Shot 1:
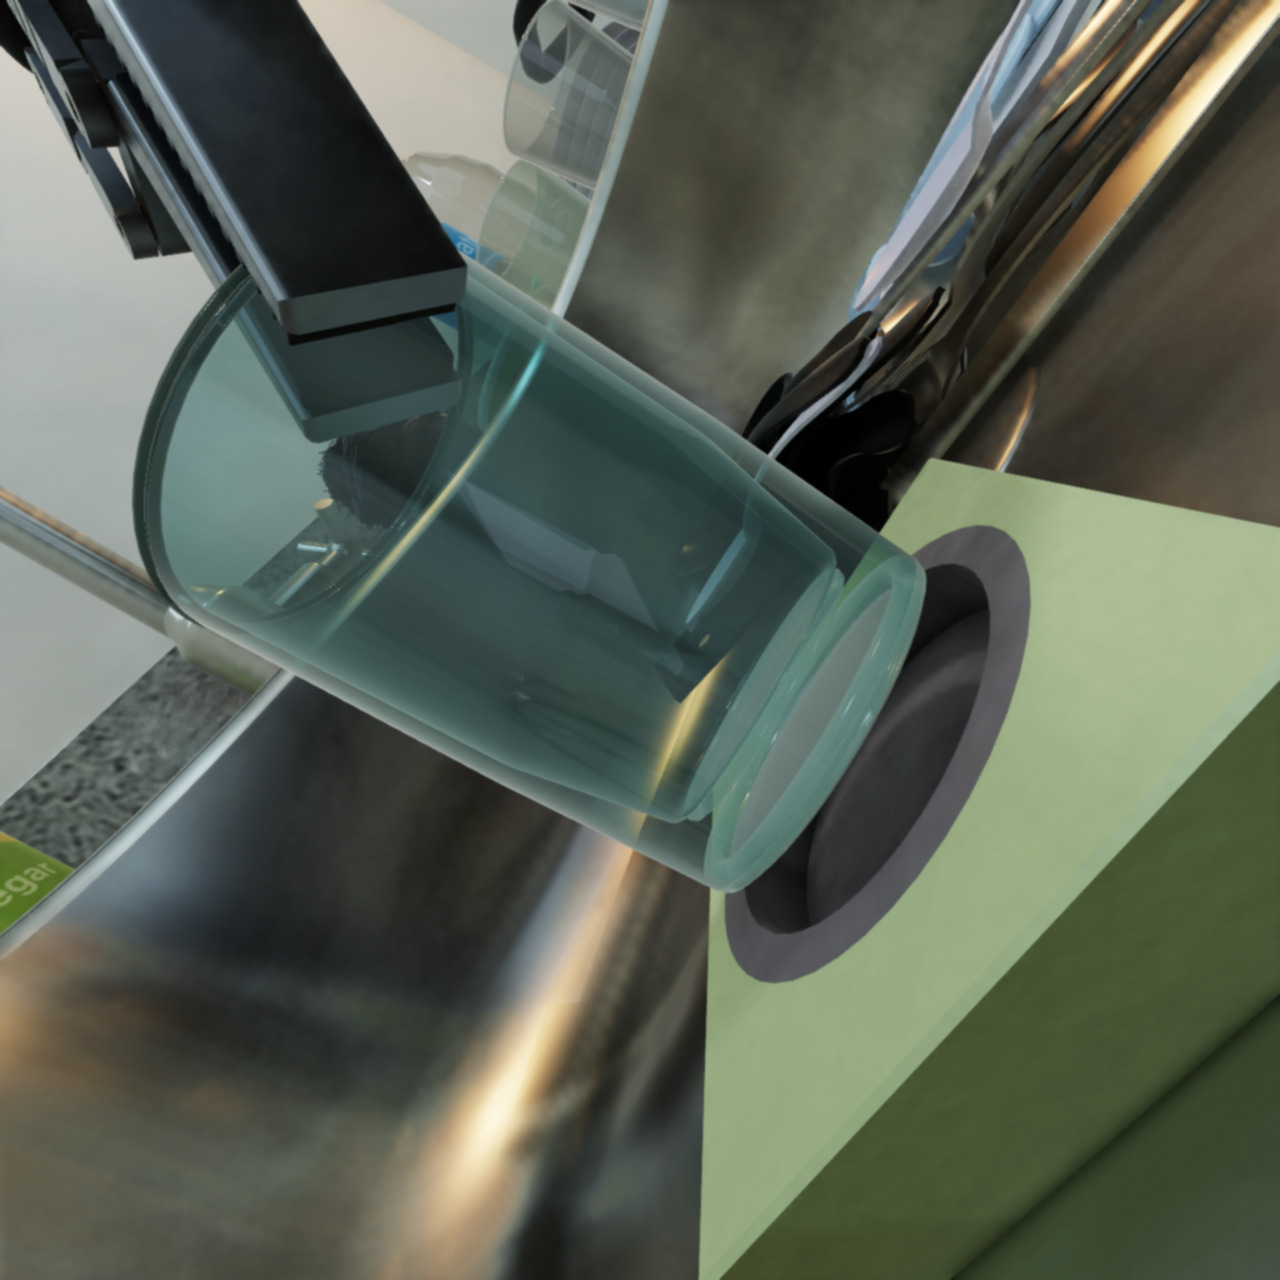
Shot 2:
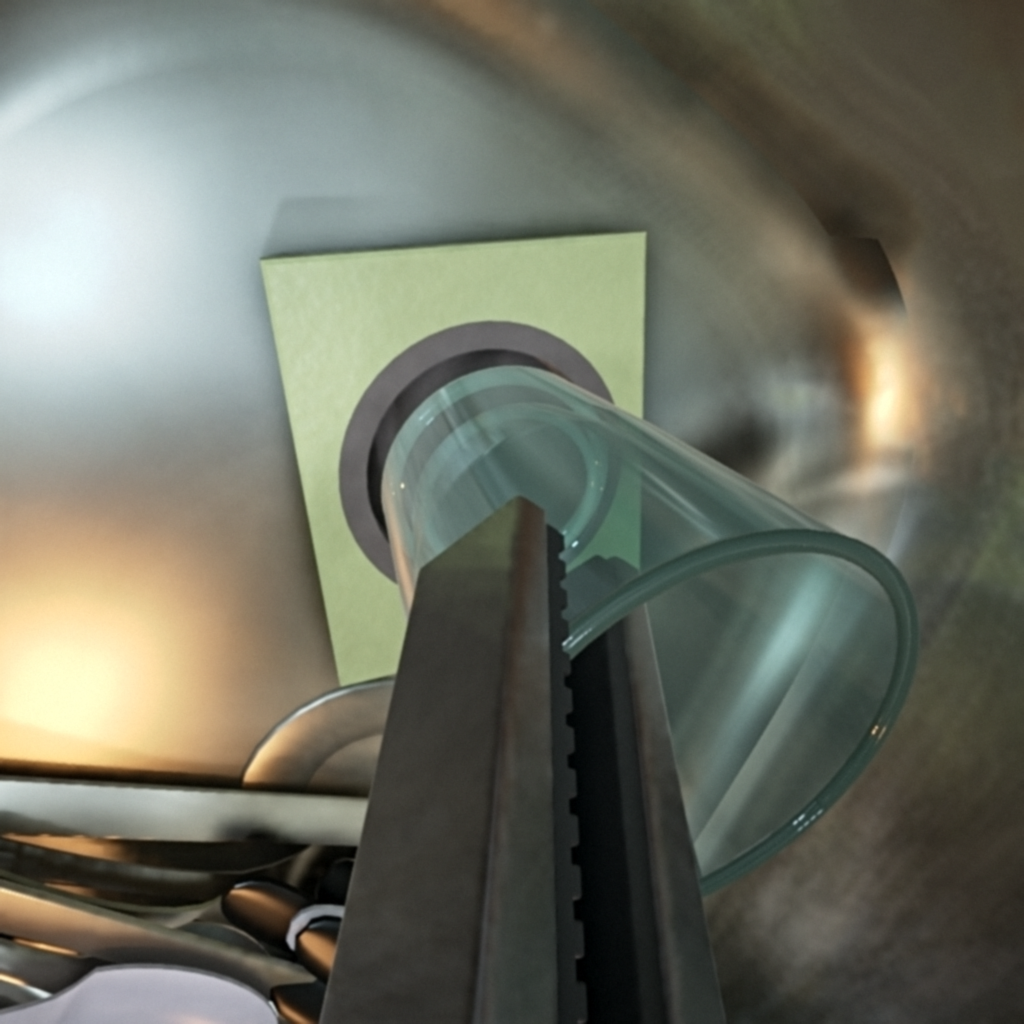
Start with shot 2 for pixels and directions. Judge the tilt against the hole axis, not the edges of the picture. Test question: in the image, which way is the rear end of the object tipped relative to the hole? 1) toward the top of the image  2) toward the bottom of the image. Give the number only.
2
